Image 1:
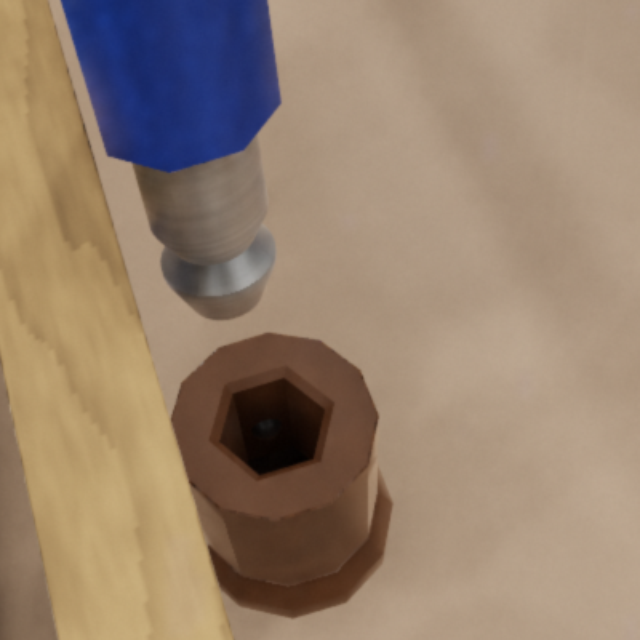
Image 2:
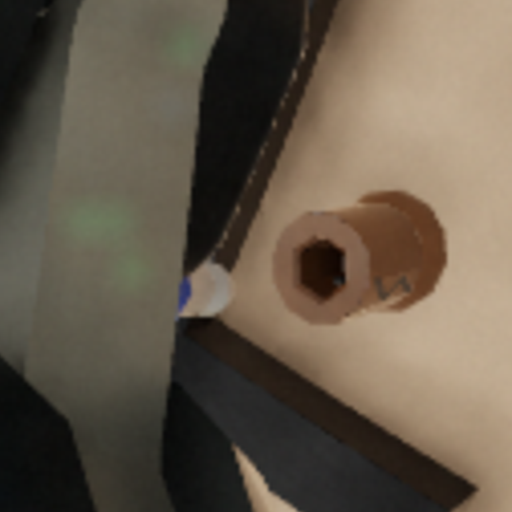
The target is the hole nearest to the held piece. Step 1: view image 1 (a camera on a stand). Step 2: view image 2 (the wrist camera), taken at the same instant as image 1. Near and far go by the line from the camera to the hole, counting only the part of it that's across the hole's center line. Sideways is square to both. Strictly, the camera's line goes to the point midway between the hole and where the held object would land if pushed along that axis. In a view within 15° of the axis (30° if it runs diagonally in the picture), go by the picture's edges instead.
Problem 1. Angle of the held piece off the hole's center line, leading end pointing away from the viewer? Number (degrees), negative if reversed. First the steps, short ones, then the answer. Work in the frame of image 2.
Leading end at [219, 289]
10 mm back along its center line: [194, 288]
If it were straight, that would be at [192, 296]
The difference has a component of 3.9 px toward the viewer
At about 3.73 px/mm, that's 3.9 / 3.73 = 1.0 mm
Its tail end leans asin(1.0 / 10) = 6° that way, so its leading end points away from the viewer
Final answer: 6

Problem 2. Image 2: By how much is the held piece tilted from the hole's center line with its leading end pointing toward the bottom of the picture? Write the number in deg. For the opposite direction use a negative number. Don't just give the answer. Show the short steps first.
Leading end at [219, 289]
10 mm back along its center line: [194, 288]
If it were straight, that would be at [192, 296]
The difference has a component of 7.3 px toward the top of the picture
At about 4.56 px/mm, that's 7.3 / 4.56 = 1.6 mm
Its tail end leans asin(1.6 / 10) = 9° that way, so its leading end points toward the bottom of the picture
Final answer: 9

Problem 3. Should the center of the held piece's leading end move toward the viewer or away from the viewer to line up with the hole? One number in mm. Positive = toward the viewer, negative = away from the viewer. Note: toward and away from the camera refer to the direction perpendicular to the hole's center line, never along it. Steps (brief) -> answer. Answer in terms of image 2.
Image 2: leading end at [219, 289], hole at [317, 268]
Image 1: leading end at [226, 292], hole at [267, 422]
Let g be the gap along the axis, d the offset away from image 2's camera, and s the offset downward in image 2
s ≈ -1.7 mm
In image 2 it looks 21.9 mm out along the axis: 0.52 g + 0.86 d + 0.01 s = 21.9
In image 1 it looks 14.2 mm out along the axis: 0.45 g - 0.75 d - 0.48 s = 14.2
Solving: g = 36.0 mm, d = 3.7 mm
Final answer: 3.7
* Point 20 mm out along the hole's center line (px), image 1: [262, 347]
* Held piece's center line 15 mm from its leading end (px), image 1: [202, 186]
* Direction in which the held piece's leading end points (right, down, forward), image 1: [0.20, 0.61, 0.77]
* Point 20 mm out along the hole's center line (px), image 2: [274, 281]
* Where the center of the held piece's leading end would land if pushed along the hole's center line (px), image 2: [302, 265]
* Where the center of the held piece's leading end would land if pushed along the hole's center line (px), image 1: [242, 438]

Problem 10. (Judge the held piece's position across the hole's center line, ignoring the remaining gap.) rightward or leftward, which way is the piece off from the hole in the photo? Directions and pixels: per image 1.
leftward

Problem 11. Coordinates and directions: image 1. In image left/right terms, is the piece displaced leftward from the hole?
Yes
